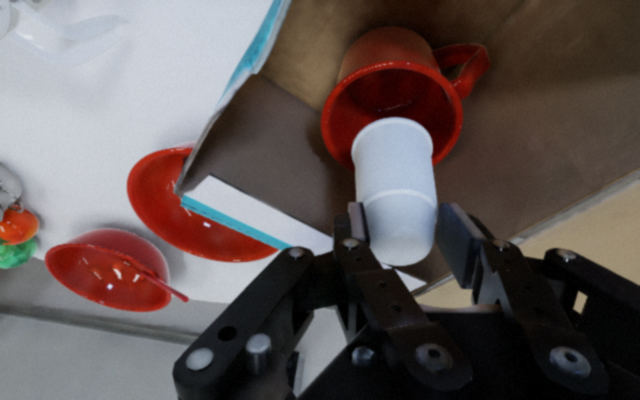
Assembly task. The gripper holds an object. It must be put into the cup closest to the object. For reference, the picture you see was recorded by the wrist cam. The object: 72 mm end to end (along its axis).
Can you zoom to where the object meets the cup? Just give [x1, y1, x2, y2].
[250, 0, 590, 340]
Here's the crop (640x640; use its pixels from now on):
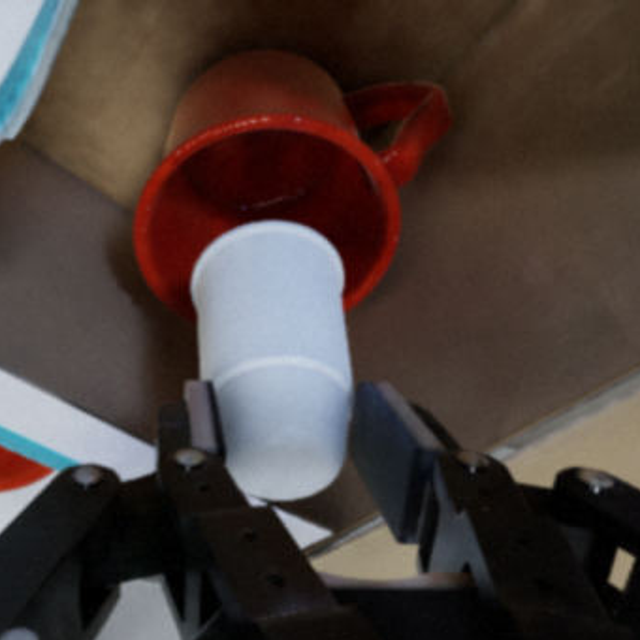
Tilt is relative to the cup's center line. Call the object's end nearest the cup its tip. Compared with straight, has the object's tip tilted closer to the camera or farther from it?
Closer to the camera.
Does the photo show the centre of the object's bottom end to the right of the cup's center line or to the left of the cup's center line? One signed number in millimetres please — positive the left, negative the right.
0
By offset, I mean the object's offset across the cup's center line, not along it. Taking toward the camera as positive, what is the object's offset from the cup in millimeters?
7 mm
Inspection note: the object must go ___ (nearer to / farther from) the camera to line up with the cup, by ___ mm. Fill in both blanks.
Farther from, 7 mm
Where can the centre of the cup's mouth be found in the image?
[262, 243]
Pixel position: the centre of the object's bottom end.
[265, 281]
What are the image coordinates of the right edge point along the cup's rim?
[388, 232]
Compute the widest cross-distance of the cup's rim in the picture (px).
245
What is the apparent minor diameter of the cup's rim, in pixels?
202
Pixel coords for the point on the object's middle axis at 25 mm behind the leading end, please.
[270, 337]
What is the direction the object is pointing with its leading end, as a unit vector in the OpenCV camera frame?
[0.08, -0.73, 0.68]
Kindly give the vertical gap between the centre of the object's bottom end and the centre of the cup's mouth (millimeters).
31
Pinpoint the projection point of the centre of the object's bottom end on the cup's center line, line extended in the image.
[265, 299]
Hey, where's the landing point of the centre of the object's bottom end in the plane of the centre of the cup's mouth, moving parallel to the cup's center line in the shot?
[263, 225]
